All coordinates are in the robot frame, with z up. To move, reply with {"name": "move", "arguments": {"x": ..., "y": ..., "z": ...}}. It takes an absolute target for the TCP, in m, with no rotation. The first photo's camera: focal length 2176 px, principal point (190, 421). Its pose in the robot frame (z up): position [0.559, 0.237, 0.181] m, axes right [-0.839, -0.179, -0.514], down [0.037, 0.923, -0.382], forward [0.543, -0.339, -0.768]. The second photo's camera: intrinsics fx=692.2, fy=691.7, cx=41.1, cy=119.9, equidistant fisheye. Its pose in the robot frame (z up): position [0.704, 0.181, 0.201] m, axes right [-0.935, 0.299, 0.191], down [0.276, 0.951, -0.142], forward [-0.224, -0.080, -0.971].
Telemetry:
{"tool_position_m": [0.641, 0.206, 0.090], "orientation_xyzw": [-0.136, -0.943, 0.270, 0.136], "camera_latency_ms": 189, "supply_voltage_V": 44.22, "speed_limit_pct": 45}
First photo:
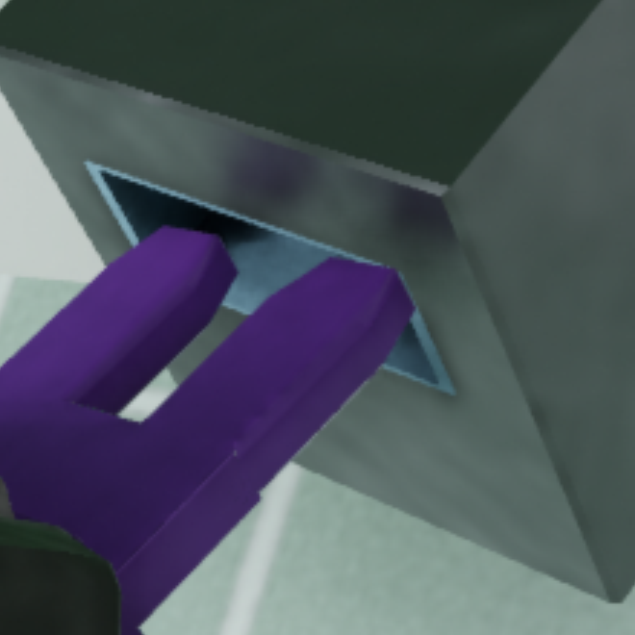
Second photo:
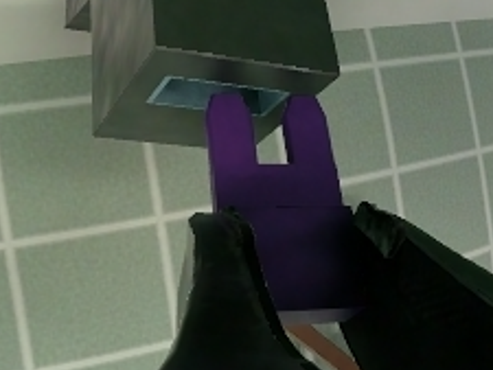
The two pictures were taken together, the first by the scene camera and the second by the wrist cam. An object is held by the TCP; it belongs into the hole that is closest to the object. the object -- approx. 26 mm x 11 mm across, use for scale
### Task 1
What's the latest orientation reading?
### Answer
[-0.136, -0.943, 0.270, 0.136]

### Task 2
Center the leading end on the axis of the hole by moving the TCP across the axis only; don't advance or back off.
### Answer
{"name": "move", "arguments": {"x": 0.648, "y": 0.205, "z": 0.084}}
